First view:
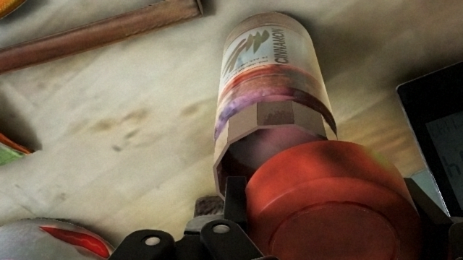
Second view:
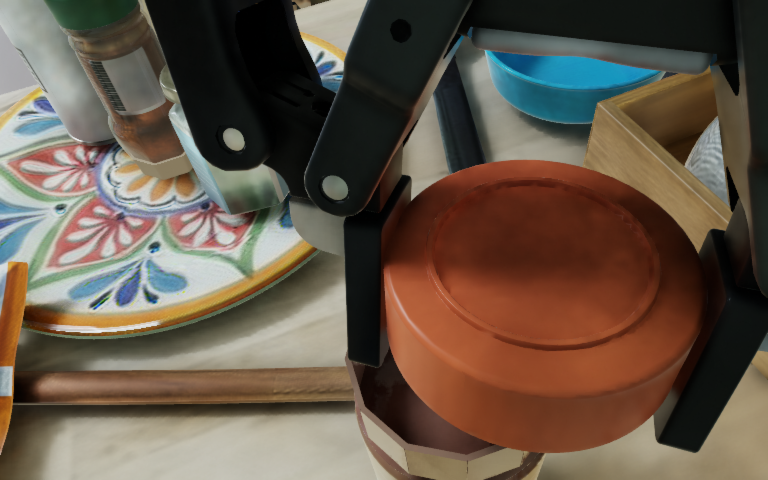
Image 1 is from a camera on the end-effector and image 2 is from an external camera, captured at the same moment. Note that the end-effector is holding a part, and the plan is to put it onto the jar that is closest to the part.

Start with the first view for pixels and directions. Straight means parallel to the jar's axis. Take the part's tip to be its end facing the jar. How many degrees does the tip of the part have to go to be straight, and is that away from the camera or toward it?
4°, toward the camera
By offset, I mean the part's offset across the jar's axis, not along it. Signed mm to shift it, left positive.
15.1 mm
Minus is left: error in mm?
15.1 mm
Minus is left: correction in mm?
-15.1 mm
